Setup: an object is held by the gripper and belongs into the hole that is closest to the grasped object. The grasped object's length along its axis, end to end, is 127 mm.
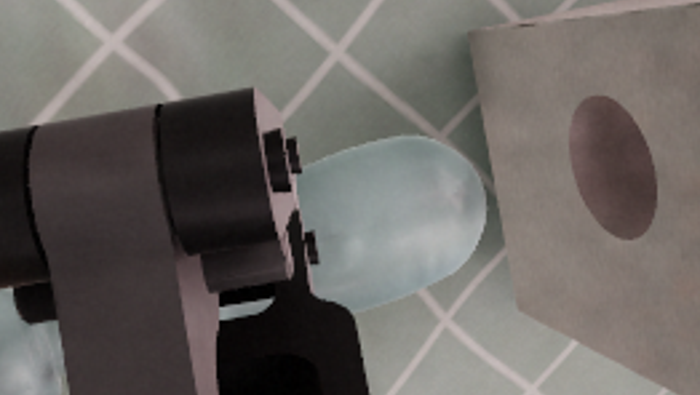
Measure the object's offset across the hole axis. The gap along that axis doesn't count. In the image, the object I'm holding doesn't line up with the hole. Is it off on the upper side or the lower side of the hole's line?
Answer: upper

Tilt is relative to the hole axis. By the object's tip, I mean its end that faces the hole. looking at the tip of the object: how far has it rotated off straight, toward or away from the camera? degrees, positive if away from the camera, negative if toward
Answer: +3°

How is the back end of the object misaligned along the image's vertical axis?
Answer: Tilted down
